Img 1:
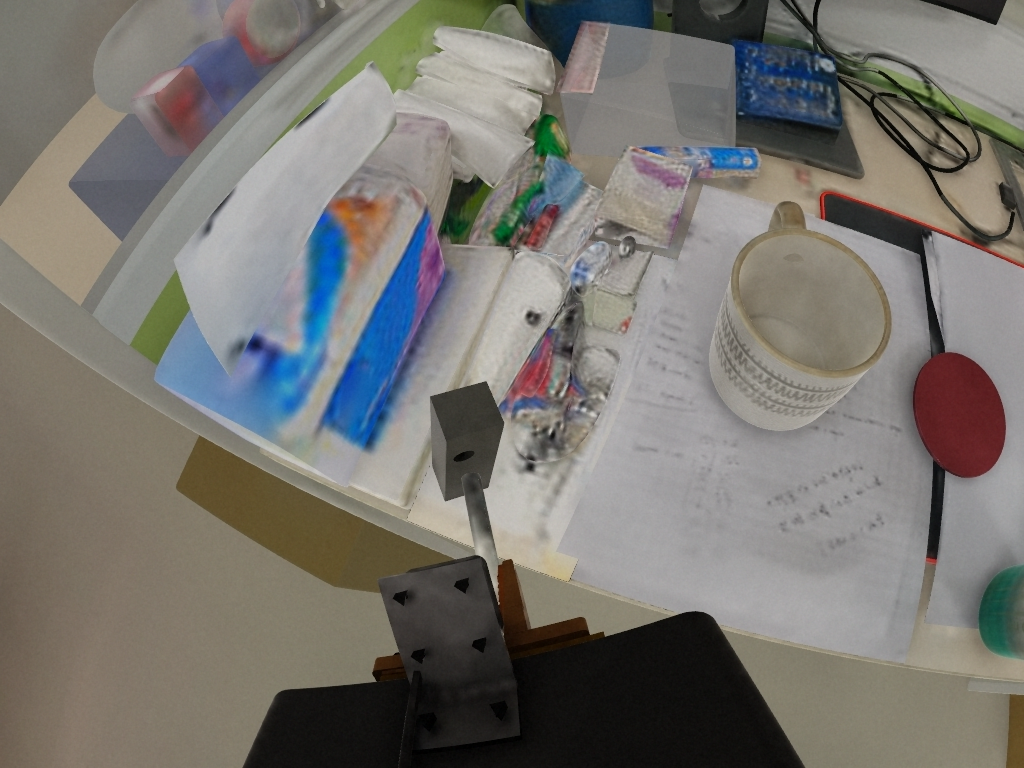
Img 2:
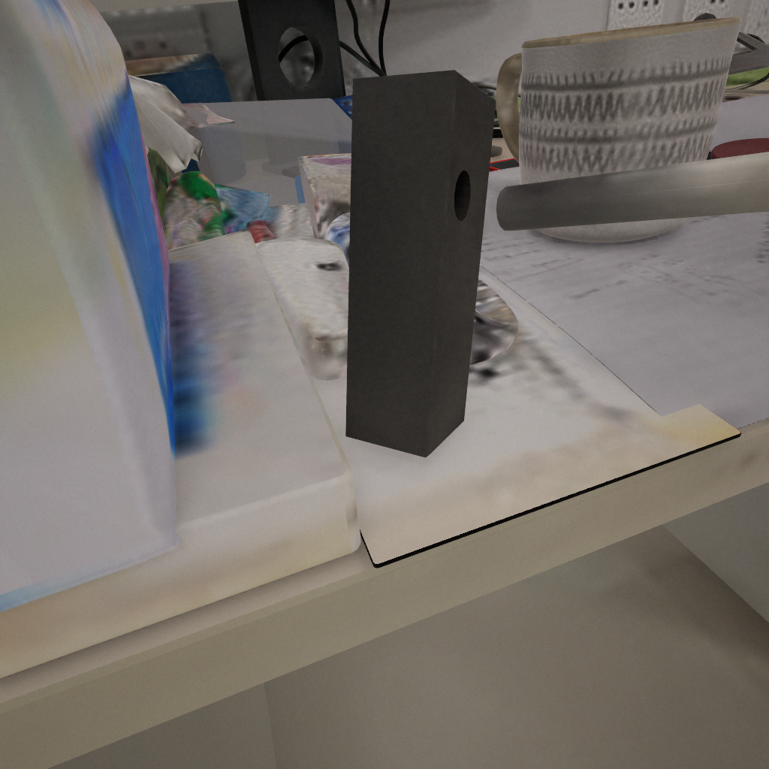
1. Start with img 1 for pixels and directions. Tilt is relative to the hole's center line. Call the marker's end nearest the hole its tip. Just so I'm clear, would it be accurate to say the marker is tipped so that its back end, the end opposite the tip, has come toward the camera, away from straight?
Yes
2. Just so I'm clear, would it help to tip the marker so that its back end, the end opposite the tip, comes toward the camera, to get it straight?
No
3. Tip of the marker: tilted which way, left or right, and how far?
9° to the right
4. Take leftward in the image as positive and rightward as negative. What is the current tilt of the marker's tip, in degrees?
-9°
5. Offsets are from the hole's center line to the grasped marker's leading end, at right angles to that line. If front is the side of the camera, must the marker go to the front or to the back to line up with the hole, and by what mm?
To the front, 2.4 mm.
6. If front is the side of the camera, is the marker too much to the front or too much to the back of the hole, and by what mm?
Too much to the back, 2.4 mm.
